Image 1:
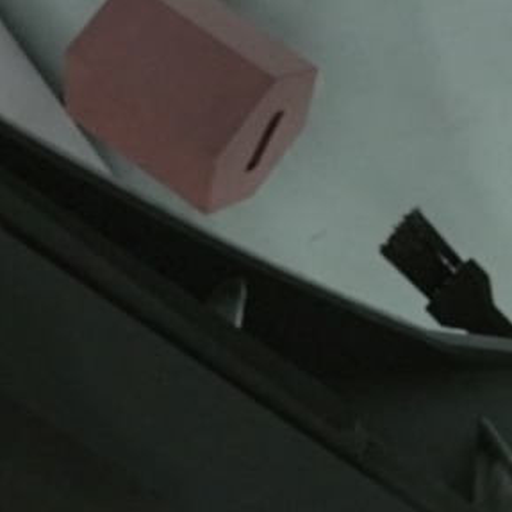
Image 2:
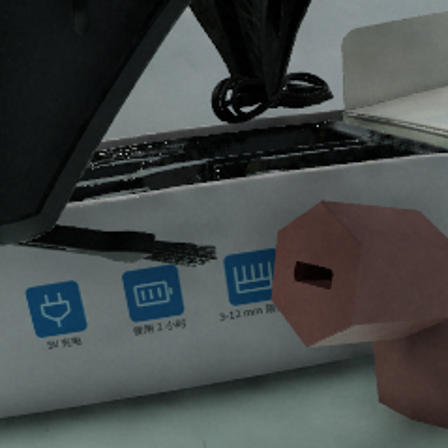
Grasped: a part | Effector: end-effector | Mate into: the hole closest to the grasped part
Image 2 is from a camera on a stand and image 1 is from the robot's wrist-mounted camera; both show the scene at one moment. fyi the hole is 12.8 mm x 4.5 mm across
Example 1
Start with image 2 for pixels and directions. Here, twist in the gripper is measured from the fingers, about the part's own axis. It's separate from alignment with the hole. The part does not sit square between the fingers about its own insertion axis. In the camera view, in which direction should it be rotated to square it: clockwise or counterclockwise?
Clockwise

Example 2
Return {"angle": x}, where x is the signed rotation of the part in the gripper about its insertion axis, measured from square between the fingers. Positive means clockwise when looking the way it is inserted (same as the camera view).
{"angle": -15}

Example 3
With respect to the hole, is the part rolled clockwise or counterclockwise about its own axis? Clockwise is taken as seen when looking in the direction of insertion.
counterclockwise

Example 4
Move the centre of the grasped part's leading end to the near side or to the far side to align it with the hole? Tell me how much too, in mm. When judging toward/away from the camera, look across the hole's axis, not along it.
far side, 2.9 mm

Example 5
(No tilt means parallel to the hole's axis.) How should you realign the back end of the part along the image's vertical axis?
Tilt it down

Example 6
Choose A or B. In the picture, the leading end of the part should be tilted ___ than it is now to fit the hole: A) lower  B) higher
B

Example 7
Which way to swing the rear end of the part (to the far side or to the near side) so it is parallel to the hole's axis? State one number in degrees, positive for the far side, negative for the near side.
-10

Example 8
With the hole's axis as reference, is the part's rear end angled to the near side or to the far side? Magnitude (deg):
far side, 10°
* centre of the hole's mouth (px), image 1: (264, 141)
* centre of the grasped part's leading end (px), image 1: (393, 226)
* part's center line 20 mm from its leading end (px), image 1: (478, 316)
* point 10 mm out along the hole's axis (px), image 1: (310, 173)
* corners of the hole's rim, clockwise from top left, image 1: (274, 112), (286, 108), (255, 169), (242, 174)
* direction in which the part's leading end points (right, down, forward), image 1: [-0.69, -0.70, 0.21]
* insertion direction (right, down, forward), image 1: [-0.81, -0.54, 0.20]
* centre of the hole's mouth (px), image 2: (312, 274)
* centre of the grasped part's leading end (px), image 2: (208, 257)
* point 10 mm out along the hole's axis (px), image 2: (275, 275)
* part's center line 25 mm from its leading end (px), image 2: (77, 240)
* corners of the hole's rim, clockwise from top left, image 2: (295, 260), (333, 269), (331, 290), (293, 280)
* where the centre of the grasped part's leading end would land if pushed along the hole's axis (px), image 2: (321, 259)
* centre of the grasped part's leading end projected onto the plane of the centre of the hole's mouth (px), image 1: (259, 133)

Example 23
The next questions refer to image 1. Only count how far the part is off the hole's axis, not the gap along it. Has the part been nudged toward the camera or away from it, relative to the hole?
Toward it
